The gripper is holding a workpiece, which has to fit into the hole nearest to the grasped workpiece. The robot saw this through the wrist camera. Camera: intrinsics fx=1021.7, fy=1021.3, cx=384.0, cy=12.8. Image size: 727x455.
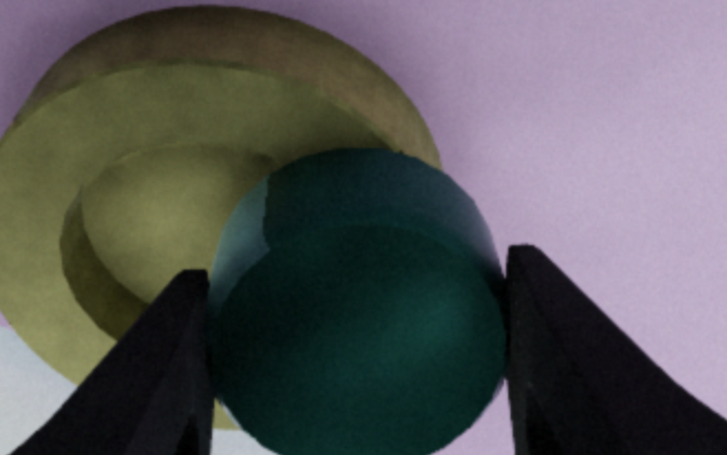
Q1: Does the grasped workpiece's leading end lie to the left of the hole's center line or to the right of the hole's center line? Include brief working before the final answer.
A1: Leading end at (355, 276), hole at (209, 266)
Gap along the axis ≈ 4.0 mm
Pushed straight in, it lands at (357, 253)
Its miss has a component of 143.3 px to the right
Scale that way ≈ 8.05 px/mm
Offset = 143.3 / 8.05 = 17.8 mm
So: Right

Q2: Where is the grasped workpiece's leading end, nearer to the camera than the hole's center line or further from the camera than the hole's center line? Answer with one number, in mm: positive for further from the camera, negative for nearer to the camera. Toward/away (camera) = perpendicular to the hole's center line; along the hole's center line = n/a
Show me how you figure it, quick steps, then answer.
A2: Leading end at (355, 276), hole at (209, 266)
Gap along the axis ≈ 4.0 mm
Pushed straight in, it lands at (357, 253)
Its miss has a component of 37.3 px nearer to the camera
Scale that way ≈ 6.21 px/mm
Offset = 37.3 / 6.21 = 6.0 mm
So: -6.0

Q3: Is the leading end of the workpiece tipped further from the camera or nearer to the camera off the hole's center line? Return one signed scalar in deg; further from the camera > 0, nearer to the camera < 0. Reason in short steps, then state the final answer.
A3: Leading end at (355, 276)
10 mm back along its center line: (358, 325)
If it were straight, that would be at (350, 337)
The difference has a component of 11.7 px nearer to the camera
At about 6.73 px/mm, that's 11.7 / 6.73 = 1.7 mm
Its tail end leans asin(1.7 / 10) = 10° that way, so its leading end points further from the camera
So: 10

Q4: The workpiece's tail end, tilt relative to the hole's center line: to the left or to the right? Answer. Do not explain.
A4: Right

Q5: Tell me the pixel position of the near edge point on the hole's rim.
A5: (227, 143)

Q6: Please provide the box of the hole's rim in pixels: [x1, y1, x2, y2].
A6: [59, 141, 359, 375]

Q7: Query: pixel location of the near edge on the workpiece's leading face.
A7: (381, 148)

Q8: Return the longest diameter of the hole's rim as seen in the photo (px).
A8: 303 px

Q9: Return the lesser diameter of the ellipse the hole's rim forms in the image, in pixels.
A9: 230 px
